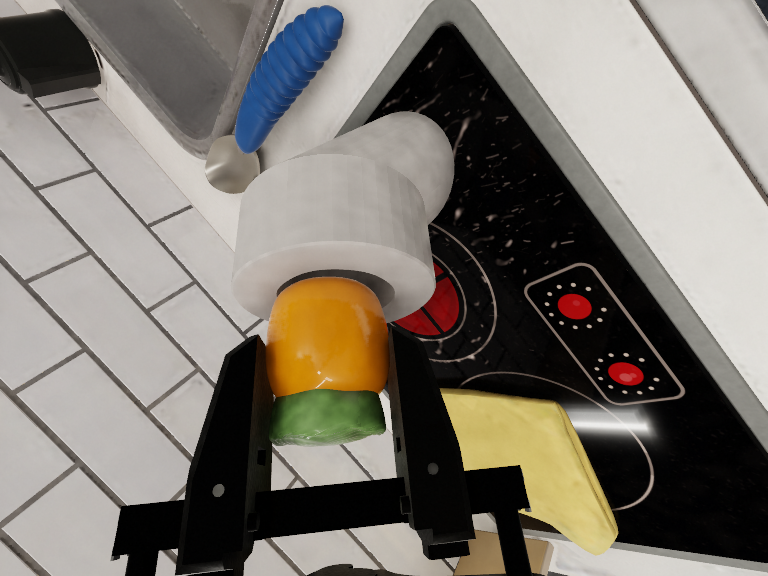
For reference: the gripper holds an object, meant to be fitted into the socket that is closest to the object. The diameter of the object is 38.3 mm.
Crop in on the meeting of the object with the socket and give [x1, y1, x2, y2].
[170, 120, 510, 460]
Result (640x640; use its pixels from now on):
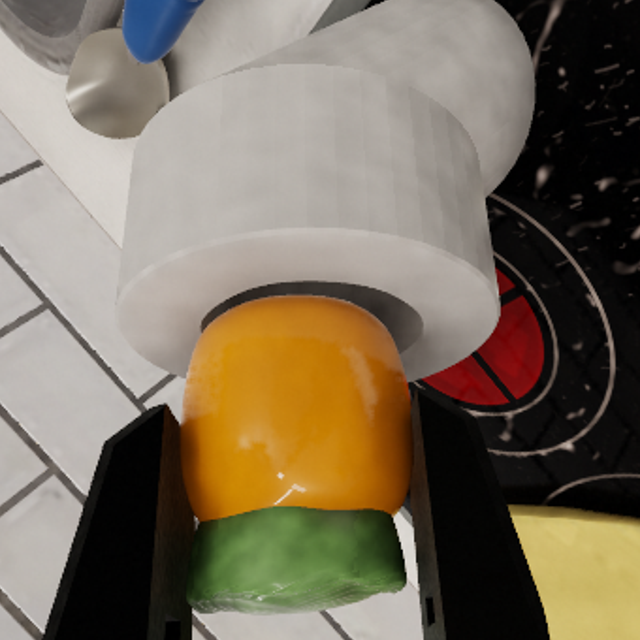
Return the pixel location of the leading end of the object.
(298, 325)
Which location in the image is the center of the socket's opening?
(314, 333)
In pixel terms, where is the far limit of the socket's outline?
(313, 374)
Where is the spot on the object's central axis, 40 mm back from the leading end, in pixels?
(299, 558)
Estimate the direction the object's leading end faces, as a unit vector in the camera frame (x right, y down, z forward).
[-0.06, -0.91, 0.41]
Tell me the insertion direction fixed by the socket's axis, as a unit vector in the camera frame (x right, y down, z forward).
[-0.07, -0.90, 0.44]
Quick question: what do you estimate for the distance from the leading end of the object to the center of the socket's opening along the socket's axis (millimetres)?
0.4 mm
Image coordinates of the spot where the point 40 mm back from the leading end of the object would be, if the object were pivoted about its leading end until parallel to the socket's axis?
(300, 557)
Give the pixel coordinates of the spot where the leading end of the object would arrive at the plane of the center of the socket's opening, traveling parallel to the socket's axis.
(298, 323)
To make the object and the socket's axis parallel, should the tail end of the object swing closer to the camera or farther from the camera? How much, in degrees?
closer, 2°
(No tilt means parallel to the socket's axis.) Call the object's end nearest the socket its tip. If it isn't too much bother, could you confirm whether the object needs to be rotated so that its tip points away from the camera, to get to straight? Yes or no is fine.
Yes
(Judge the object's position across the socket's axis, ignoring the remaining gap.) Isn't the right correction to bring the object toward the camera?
No
